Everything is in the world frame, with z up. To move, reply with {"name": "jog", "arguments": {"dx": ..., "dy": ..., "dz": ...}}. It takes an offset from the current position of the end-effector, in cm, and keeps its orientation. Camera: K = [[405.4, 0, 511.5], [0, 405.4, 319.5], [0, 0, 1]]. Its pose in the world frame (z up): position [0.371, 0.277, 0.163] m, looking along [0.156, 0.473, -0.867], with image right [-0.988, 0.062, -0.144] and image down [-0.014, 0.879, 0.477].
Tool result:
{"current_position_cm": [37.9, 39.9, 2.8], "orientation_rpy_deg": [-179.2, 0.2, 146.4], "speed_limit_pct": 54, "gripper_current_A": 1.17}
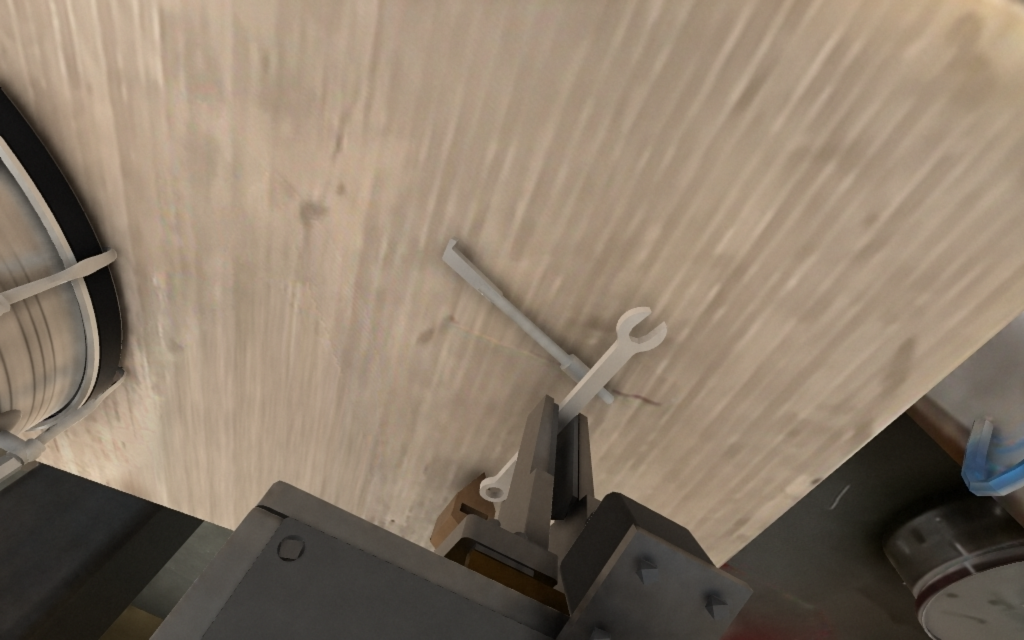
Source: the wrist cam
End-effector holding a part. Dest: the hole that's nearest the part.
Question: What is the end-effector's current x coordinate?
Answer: 37.9 cm
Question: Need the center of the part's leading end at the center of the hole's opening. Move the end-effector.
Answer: {"name": "jog", "arguments": {"dx": 1.0, "dy": 1.7, "dz": -0.3}}
